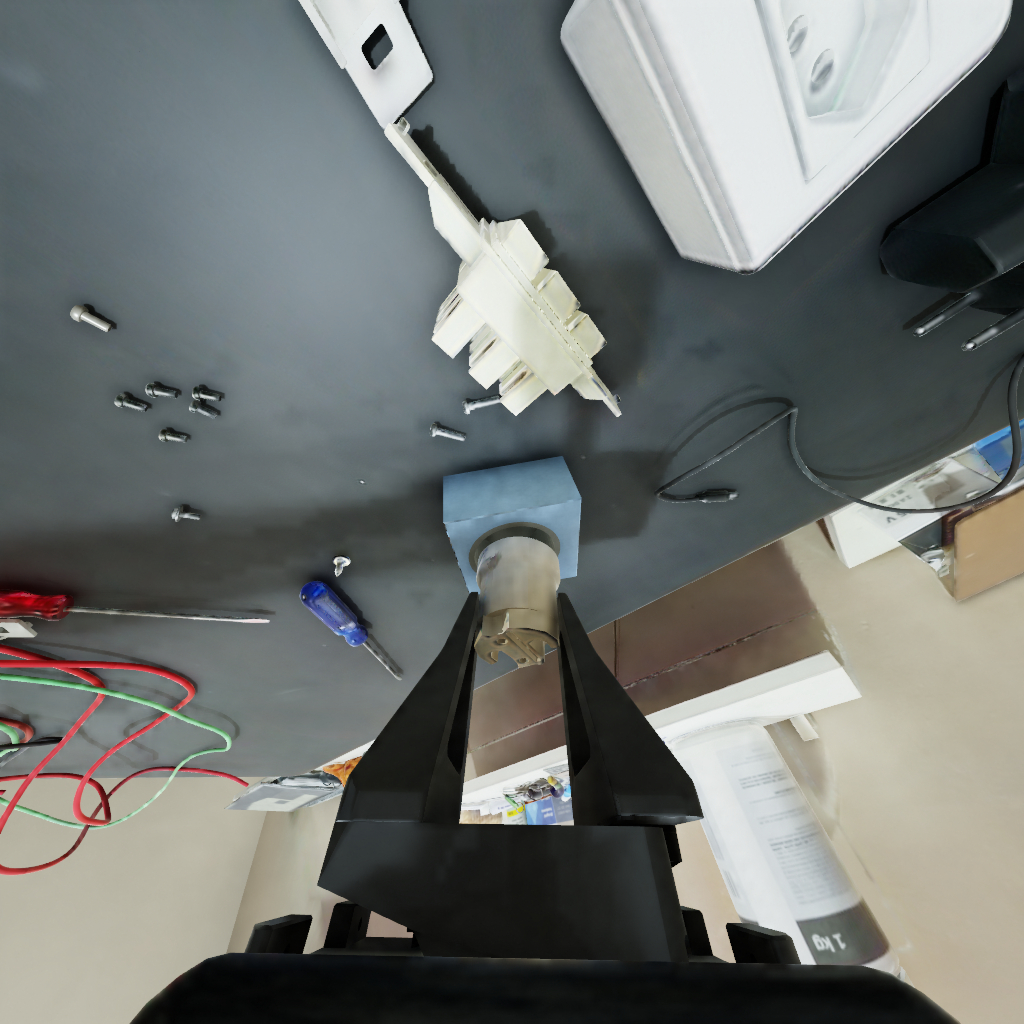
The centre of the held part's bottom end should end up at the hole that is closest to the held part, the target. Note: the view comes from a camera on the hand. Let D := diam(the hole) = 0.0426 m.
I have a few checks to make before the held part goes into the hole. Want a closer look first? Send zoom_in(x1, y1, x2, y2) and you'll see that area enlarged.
zoom_in(420, 480, 600, 660)
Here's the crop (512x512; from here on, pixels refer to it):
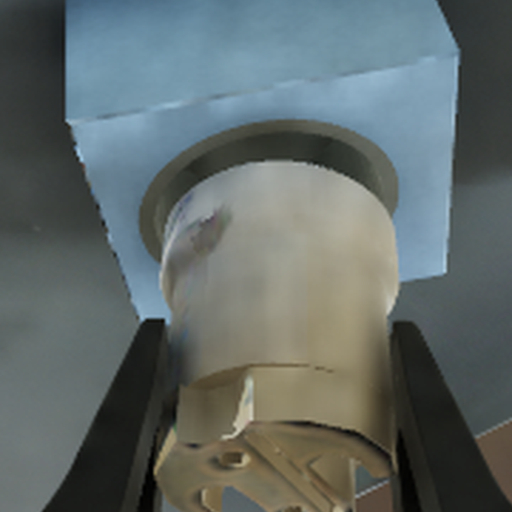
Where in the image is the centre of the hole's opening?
(270, 213)
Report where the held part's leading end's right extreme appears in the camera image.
(396, 231)
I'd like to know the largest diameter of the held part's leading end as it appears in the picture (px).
229 px
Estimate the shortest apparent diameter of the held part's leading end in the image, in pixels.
154 px
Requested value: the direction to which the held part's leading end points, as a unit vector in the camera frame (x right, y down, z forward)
[0.02, -0.65, 0.76]
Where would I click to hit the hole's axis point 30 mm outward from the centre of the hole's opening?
(299, 360)
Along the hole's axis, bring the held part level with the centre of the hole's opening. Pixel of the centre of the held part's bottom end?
(273, 211)
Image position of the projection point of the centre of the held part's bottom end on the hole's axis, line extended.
(276, 242)
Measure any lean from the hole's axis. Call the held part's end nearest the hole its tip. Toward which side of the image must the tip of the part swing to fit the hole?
Left
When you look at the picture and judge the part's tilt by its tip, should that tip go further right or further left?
The tip should go further left.
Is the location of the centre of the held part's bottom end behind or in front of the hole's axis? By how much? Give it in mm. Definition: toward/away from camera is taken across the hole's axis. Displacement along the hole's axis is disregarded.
0 mm
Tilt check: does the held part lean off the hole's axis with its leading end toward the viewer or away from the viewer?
away
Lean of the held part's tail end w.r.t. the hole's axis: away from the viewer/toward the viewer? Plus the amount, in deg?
toward, 5 deg
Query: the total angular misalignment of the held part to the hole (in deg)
10 deg
